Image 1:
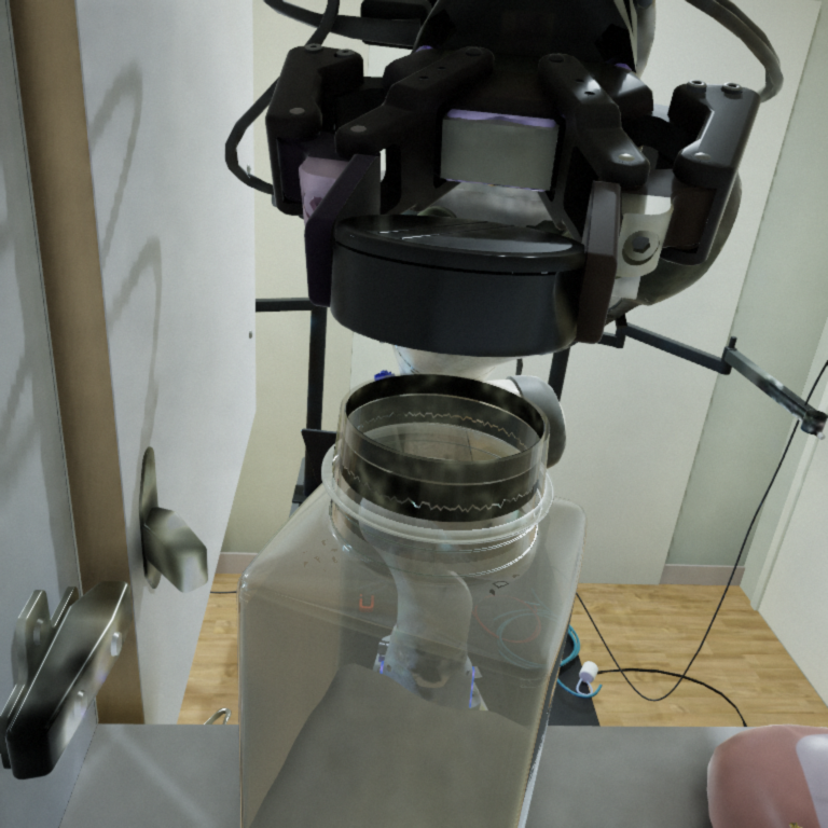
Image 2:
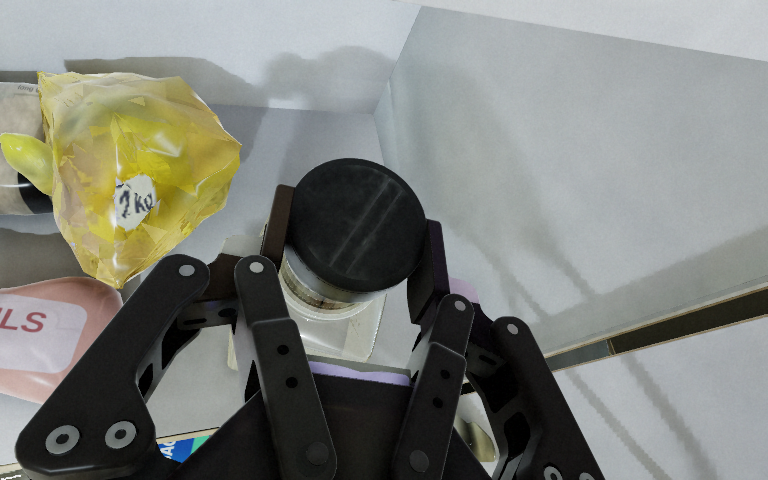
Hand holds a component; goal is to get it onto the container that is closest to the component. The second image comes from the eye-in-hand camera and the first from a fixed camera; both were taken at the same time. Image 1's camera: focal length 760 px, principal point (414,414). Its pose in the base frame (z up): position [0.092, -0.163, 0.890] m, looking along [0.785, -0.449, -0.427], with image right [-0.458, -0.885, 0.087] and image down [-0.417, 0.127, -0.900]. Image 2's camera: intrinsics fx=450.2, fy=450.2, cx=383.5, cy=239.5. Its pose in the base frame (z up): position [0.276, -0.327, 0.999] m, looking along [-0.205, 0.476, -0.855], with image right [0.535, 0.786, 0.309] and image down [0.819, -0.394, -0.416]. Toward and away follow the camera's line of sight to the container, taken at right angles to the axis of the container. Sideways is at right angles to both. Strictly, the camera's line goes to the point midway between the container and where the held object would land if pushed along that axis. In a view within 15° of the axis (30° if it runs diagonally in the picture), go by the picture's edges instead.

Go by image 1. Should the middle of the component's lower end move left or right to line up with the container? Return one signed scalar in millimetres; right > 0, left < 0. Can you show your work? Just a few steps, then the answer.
Lower end at (452,320), container at (445,412)
Gap along the axis ≈ 21.1 mm
Pushed straight on, it lands at (442,405)
Its miss has a component of 3.1 px left
Scale that way ≈ 4.28 px/mm
Offset = 3.1 / 4.28 = 0.7 mm
=> 0.7

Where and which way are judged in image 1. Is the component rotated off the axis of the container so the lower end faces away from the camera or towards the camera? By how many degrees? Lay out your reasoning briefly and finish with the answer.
Lower end at (452,320)
10 mm back along its center line: (457,276)
If it were straight, that would be at (457,276)
The difference has a component of 0.8 px away from the camera
At about 1.19 px/mm, that's 0.8 / 1.19 = 0.7 mm
Its top leans asin(0.7 / 10) = 4° that way, so its lower end points towards the camera
=> Towards, 4°

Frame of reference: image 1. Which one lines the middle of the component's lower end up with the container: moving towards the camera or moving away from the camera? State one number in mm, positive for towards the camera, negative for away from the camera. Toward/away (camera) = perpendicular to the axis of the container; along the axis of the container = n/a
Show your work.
Image 1: lower end at (452,320), container at (445,412)
Image 2: lower end at (348,238), container at (336,250)
Let g be the gap along the axis, d the offset away from image 1's camera, and s the offset to the right in image 1
s ≈ -0.7 mm
In image 1 it looks 20.7 mm out along the axis: 0.91 g + 0.42 d = 20.7
In image 2 it looks 6.7 mm out along the axis: 0.45 g - 0.81 d - 0.38 s = 6.7
Solving: g = 21.0 mm, d = 3.7 mm
=> 3.7

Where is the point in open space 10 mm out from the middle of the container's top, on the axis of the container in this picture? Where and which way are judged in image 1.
(449,372)

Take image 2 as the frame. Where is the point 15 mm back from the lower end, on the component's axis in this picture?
(358,224)

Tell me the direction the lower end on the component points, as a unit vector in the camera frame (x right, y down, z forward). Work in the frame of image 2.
[-0.31, 0.35, 0.88]

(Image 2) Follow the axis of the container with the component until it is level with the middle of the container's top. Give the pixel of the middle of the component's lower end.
(337,258)

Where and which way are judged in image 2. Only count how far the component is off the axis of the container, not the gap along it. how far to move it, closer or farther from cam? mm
farther, 3.1 mm
